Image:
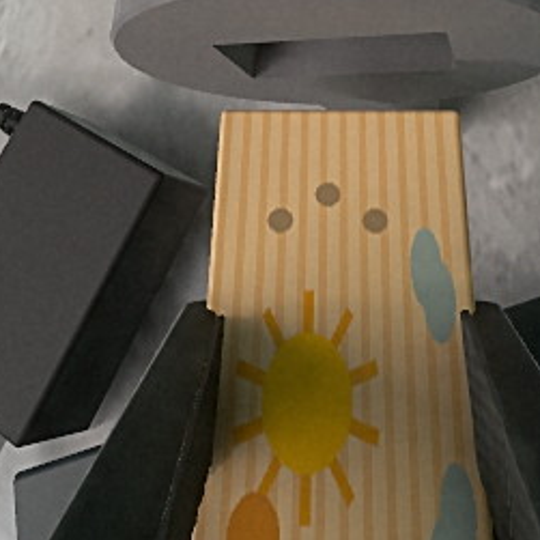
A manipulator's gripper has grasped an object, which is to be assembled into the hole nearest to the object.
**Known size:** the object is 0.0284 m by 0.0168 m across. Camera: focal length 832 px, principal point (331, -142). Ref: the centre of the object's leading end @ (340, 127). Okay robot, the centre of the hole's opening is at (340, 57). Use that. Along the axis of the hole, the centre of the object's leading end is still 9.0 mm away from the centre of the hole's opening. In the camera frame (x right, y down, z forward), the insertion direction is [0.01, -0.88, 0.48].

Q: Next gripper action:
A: Swing the object's tail end 4° to the far side, pivoting on its leading end. Roll it 12° counterclockwise, as seen from its tail end. Then slide it straight in.
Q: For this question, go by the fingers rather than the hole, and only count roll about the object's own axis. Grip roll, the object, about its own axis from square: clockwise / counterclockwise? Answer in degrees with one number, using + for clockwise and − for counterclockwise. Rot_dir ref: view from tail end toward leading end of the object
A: -1
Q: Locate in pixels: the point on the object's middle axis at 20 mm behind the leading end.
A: (340, 306)
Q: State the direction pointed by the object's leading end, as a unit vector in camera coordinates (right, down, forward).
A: [0.01, -0.84, 0.54]
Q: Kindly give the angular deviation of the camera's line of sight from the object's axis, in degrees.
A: 75°
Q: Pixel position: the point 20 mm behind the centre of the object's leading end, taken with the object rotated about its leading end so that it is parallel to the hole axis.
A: (340, 306)
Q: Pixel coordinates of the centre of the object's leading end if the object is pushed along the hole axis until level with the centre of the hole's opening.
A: (340, 57)
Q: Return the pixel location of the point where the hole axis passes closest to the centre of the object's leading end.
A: (340, 127)
